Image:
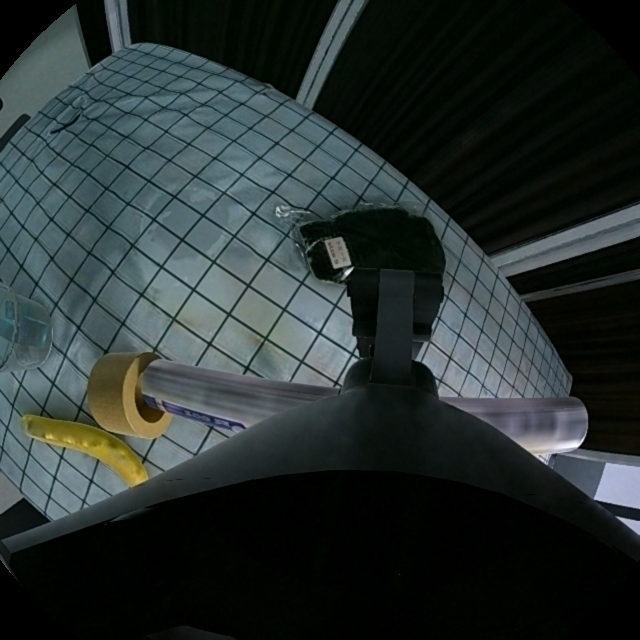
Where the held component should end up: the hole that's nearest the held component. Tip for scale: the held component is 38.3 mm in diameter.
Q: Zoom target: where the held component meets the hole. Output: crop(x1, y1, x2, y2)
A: crop(100, 260, 310, 470)
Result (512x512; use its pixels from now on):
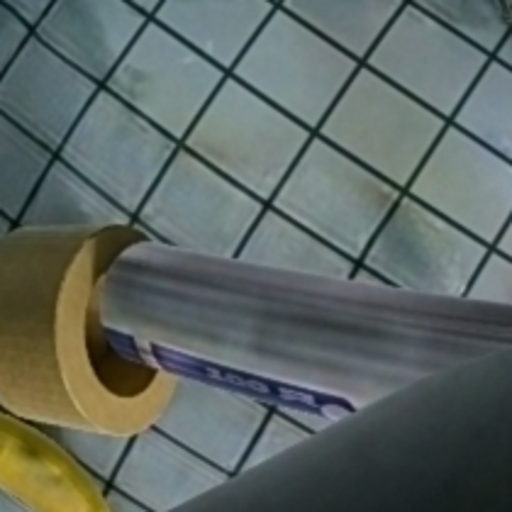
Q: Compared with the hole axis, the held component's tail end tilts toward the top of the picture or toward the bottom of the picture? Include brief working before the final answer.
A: Leading end at [137, 299]
50 mm back along its center line: [261, 332]
If it were straight, that would be at [272, 302]
The difference has a component of 29.4 px toward the bottom of the picture
At about 3.5 px/mm, that's 29.4 / 3.5 = 8.4 mm
Its tail end leans asin(8.4 / 50) = 10° that way, so its leading end points toward the top of the picture
So: down
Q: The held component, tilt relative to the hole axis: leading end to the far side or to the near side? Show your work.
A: If it were straight, the held component would be seen about 52° from end-on
It's seen about 46° from end-on
Its tail end leans 52 - 46 = 6° to the near side, so its leading end points to the far side
So: far side
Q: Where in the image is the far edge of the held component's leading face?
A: [173, 303]
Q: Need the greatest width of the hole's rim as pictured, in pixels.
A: 135 px
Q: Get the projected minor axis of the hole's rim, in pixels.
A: 81 px
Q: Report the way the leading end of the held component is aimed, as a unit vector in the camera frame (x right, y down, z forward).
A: [-0.98, -0.07, 0.21]
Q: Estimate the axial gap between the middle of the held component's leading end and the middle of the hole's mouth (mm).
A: 3.9 mm
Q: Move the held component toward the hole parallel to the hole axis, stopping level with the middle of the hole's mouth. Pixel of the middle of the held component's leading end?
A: [128, 299]
